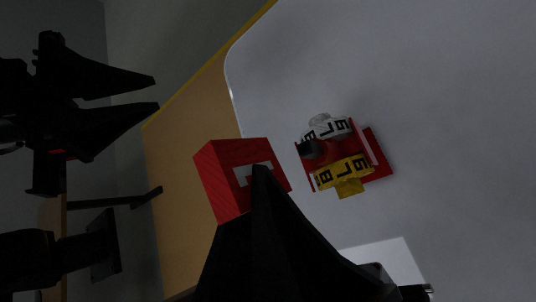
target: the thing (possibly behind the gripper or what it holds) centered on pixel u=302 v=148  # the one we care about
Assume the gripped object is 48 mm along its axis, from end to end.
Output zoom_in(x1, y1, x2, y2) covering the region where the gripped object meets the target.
zoom_in(230, 120, 340, 230)
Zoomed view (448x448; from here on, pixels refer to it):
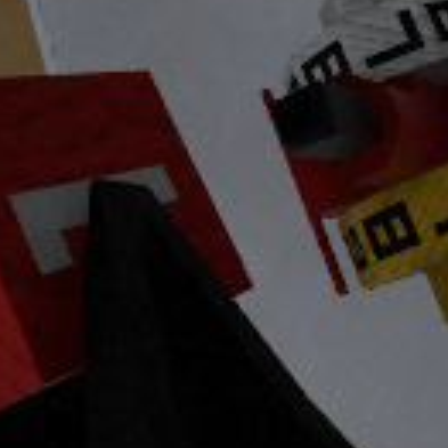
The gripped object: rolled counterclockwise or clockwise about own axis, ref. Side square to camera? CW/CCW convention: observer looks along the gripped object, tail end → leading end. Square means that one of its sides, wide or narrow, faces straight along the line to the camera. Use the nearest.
Counterclockwise
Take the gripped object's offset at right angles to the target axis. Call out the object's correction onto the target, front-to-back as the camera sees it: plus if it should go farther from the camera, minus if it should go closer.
-5 mm
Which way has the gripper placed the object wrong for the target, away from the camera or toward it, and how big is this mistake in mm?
Away from the camera, 5 mm.
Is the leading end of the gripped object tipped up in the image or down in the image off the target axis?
Up
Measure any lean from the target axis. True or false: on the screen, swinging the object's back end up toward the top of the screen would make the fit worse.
False
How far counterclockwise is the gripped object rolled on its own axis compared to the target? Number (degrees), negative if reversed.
+8
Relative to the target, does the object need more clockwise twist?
Yes.
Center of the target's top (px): (294, 114)
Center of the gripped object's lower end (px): (160, 199)
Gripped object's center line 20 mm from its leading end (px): (82, 219)
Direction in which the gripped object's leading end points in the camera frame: [0.60, -0.08, 0.80]
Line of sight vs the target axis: 26°
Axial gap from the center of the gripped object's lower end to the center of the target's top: 0.036 m
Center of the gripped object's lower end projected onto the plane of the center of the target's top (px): (260, 201)
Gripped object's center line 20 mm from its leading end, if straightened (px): (85, 197)
